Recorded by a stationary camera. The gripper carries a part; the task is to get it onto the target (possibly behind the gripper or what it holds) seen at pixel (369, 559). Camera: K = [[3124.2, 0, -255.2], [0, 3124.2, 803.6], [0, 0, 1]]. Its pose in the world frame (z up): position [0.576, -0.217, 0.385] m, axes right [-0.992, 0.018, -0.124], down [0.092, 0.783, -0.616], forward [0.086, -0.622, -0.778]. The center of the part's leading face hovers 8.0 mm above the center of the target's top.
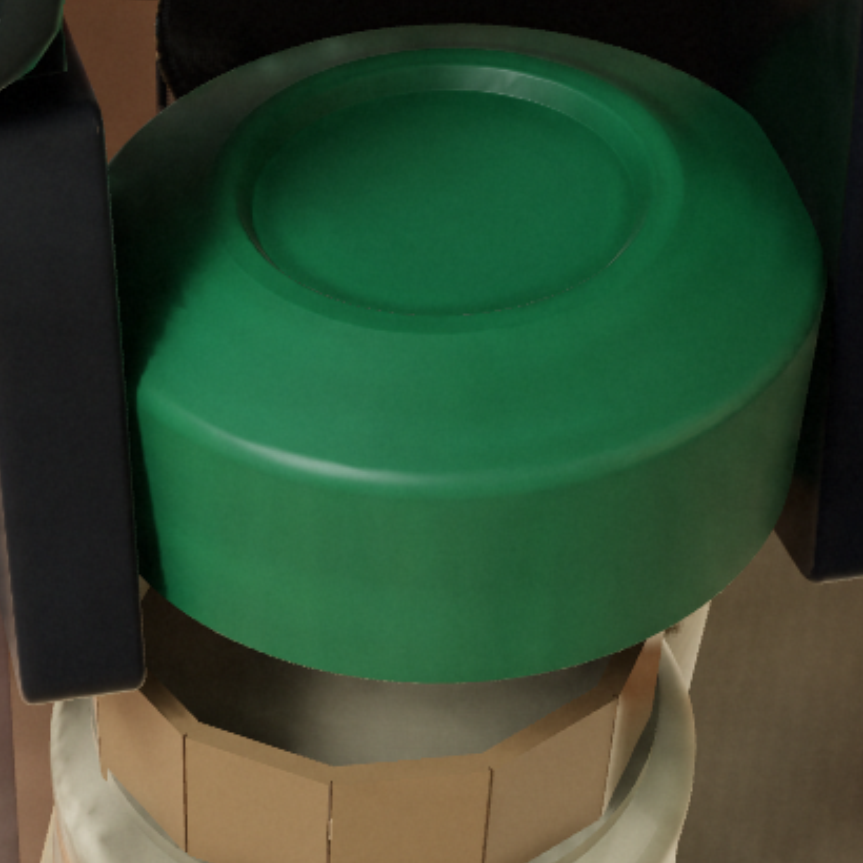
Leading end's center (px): (432, 440)
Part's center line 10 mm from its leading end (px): (437, 307)
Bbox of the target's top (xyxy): [82, 358, 664, 783]
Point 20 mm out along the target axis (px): (380, 316)
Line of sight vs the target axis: 42°
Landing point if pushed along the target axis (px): (426, 532)
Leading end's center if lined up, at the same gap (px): (373, 467)

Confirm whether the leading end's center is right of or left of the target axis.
Right

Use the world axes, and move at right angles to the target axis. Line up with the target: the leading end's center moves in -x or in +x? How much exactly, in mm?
3.7 mm +x

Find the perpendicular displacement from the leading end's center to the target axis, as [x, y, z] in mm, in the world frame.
[3.7, 1.7, 0.0]

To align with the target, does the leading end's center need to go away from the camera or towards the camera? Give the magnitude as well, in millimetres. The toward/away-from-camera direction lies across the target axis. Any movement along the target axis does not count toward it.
2.4 mm towards

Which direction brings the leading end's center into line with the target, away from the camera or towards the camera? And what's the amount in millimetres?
2.4 mm towards

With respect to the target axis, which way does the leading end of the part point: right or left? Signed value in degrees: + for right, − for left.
1

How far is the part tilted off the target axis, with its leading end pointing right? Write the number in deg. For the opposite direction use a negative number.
1

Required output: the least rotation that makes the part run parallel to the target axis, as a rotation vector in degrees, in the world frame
[-4, 0, 0]

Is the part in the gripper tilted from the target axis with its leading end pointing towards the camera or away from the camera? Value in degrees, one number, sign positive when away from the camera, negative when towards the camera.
-4
